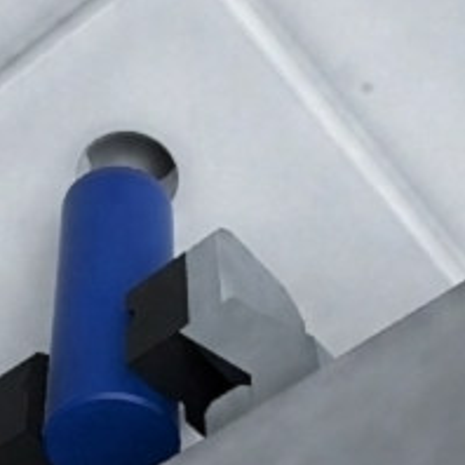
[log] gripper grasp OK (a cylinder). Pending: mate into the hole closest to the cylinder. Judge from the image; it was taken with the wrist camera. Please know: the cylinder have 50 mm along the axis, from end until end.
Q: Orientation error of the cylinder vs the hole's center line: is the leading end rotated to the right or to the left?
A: Left
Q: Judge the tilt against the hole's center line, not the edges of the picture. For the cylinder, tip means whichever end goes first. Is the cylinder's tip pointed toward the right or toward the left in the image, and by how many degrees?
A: Toward the left, 5°
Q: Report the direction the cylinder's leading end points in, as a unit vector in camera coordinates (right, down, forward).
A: [0.03, -0.59, 0.81]
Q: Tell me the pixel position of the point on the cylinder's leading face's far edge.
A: (108, 256)
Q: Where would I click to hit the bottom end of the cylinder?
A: (117, 211)
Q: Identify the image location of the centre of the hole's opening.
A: (126, 178)
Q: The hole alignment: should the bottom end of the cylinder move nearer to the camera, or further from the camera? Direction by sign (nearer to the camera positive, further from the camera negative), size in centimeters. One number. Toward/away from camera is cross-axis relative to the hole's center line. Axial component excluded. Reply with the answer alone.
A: -0.8
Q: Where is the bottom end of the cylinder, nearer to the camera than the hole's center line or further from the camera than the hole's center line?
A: Nearer
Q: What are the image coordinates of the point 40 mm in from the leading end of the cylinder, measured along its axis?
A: (112, 392)
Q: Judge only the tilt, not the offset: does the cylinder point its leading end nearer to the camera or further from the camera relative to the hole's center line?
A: Nearer
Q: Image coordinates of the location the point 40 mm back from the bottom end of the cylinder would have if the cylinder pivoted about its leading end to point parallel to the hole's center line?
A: (90, 360)
